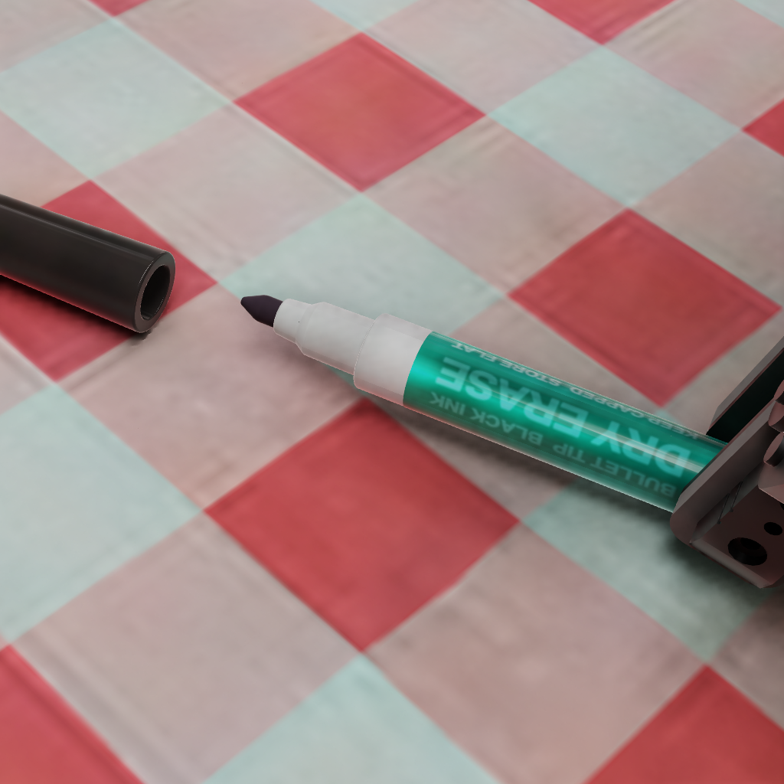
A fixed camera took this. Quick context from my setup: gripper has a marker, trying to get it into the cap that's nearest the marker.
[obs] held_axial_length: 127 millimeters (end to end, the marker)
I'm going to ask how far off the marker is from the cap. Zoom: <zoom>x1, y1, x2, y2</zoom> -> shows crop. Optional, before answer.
<zoom>80, 130, 360, 410</zoom>
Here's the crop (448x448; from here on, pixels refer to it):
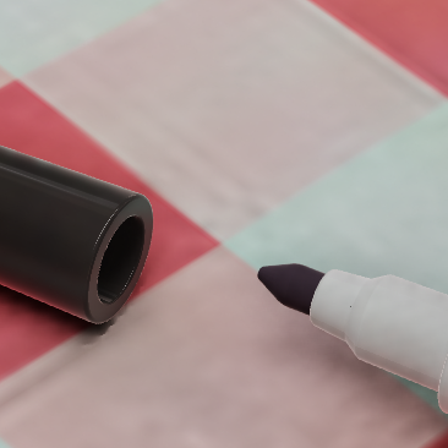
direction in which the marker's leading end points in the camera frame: [-0.91, -0.36, 0.21]
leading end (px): (259, 272)
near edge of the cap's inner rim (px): (104, 254)
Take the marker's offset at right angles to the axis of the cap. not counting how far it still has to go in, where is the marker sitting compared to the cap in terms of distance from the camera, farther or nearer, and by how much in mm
nearer, 2.9 mm
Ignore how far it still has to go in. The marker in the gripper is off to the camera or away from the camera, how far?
To the camera, 2.9 mm.
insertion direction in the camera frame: [-0.91, -0.35, 0.22]
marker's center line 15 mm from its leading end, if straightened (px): (375, 316)
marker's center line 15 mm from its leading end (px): (375, 316)
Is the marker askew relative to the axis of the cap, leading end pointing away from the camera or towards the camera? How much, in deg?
1° towards
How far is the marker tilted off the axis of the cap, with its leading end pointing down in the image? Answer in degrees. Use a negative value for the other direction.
0
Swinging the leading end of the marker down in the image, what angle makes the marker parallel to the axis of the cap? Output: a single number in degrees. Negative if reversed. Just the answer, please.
0
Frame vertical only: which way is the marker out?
Toward the top
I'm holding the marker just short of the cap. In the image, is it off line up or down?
up
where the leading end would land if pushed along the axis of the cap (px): (126, 221)
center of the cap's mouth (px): (121, 260)
